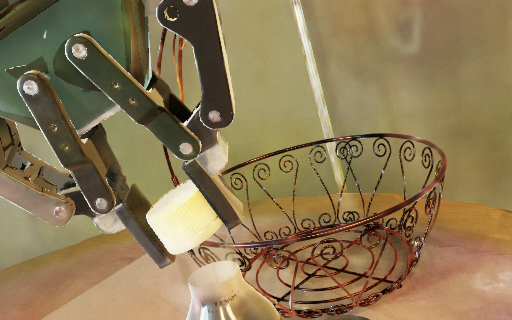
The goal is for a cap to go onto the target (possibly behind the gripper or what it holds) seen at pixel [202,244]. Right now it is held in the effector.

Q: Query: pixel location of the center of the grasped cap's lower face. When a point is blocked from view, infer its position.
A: (197, 230)
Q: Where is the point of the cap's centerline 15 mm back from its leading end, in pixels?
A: (180, 205)
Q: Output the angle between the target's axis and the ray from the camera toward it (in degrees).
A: 68.9 degrees
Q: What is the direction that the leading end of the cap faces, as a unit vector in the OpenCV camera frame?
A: [0.52, 0.81, 0.28]
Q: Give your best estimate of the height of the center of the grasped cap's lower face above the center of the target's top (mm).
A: 5.7 mm
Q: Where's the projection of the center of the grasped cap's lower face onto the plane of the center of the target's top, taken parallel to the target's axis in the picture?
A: (201, 241)
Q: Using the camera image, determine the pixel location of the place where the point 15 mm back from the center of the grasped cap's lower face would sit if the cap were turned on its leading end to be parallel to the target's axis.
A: (188, 201)
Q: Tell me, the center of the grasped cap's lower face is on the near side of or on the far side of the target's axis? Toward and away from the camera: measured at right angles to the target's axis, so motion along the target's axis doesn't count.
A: Far side
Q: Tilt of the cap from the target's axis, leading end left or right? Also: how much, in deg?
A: Right, 16.4 degrees
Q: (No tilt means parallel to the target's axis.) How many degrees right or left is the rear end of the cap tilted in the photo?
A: 16.4° left.
